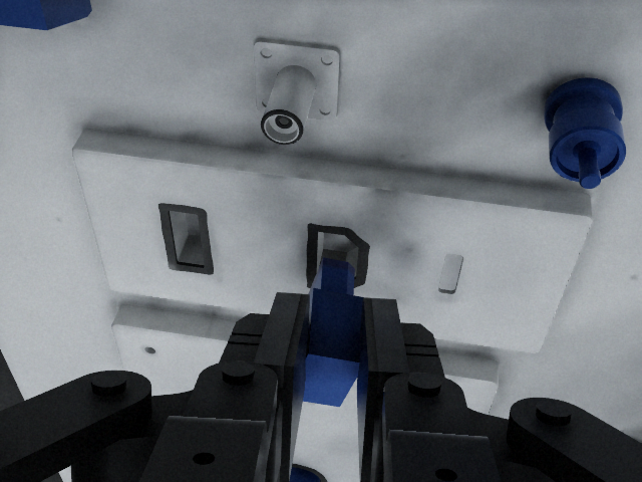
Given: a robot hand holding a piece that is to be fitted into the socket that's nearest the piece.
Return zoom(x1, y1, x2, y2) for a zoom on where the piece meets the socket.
zoom(200, 210, 420, 430)
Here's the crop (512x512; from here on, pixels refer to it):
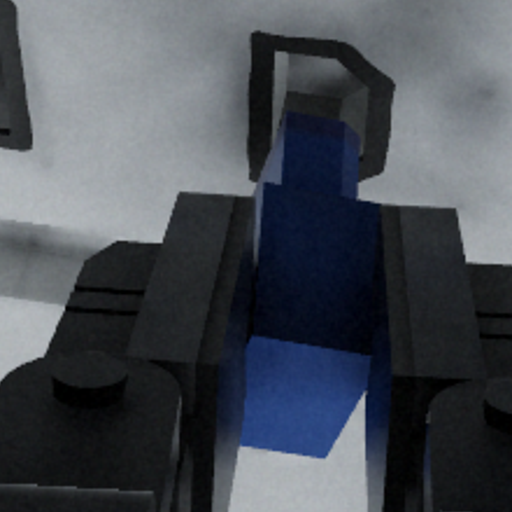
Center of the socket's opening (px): [318, 119]
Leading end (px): [305, 164]
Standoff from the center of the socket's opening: 7 mm
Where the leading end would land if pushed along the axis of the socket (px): [315, 116]
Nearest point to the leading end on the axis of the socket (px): [308, 167]
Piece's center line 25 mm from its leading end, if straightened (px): [263, 369]
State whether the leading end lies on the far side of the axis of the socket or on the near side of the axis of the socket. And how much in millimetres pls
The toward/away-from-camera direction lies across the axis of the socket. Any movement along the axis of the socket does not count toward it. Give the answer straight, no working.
0 mm
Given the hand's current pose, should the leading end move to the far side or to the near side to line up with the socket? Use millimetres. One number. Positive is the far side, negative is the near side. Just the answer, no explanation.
0
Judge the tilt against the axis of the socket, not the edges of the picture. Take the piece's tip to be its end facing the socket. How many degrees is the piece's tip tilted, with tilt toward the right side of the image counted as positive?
-6°
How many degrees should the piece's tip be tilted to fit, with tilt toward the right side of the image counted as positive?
6°
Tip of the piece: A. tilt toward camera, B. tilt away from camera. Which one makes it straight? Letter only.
B
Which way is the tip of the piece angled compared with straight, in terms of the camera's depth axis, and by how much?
Toward the camera, 5°
